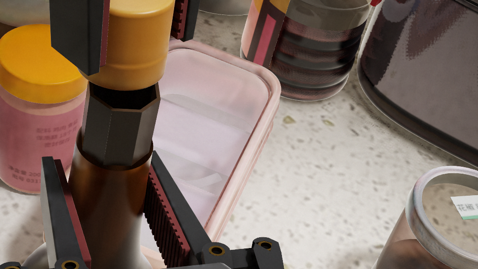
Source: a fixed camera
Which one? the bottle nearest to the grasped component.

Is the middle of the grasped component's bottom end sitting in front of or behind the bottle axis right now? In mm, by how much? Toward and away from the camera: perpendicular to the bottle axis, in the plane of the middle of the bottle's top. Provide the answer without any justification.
3.1 mm behind

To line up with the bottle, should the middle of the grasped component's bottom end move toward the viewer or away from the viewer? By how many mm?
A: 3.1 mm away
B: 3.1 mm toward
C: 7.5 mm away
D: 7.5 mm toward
B

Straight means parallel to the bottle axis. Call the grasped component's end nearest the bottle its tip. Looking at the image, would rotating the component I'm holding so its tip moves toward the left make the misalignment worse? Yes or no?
No

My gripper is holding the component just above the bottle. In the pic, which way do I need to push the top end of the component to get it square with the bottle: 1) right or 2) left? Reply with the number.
1

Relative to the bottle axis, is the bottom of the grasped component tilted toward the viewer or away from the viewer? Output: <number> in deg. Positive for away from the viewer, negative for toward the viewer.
-6
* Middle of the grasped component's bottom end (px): [120, 65]
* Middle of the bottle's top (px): [124, 87]
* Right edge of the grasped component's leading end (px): [164, 71]
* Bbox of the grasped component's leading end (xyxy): [75, 41, 164, 91]
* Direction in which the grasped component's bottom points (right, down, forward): [-0.16, 0.78, 0.60]
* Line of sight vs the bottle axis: 49°
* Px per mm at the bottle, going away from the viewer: 1.7

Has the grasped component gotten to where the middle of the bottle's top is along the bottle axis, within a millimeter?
No
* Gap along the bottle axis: 7.4 mm
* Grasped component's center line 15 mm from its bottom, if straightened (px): [125, 33]
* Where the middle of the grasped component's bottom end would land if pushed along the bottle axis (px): [118, 80]
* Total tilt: 7°
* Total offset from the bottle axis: 4.1 mm
